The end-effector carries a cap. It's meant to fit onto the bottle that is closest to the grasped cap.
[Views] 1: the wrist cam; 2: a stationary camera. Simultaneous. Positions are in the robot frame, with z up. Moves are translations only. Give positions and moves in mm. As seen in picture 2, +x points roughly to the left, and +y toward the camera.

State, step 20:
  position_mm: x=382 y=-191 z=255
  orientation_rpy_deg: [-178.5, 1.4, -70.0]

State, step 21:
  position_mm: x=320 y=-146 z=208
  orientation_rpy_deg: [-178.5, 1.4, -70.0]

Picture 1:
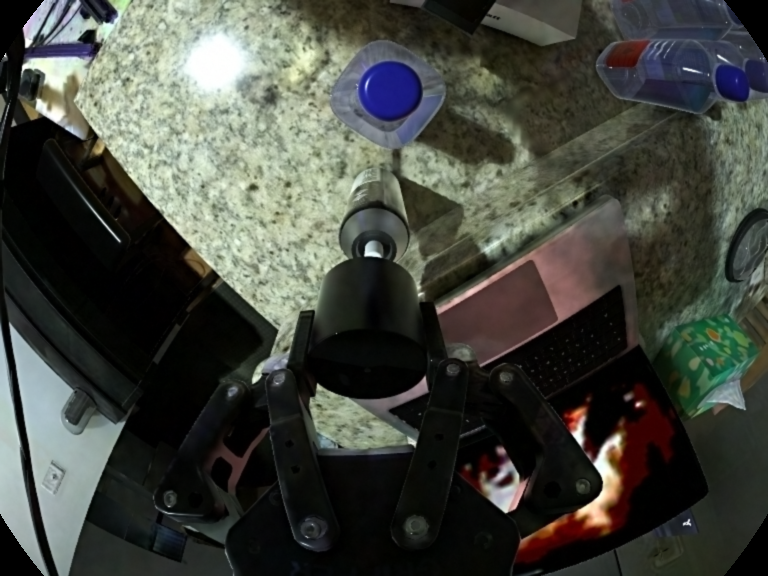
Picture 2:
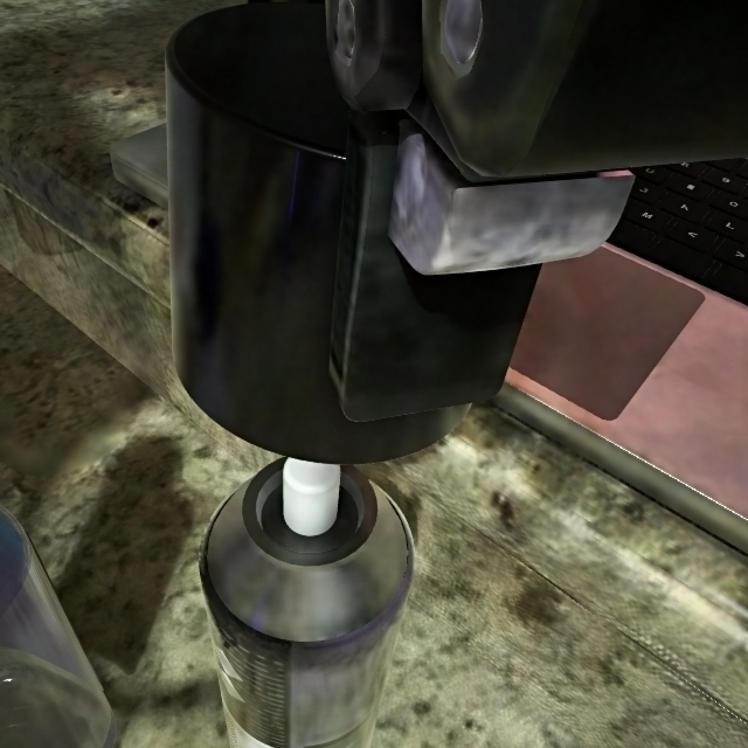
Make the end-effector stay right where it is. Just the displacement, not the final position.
x=0 y=0 z=0

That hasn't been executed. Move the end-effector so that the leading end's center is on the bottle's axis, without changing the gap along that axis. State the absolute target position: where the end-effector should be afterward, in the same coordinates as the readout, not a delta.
x=322 y=-148 z=208
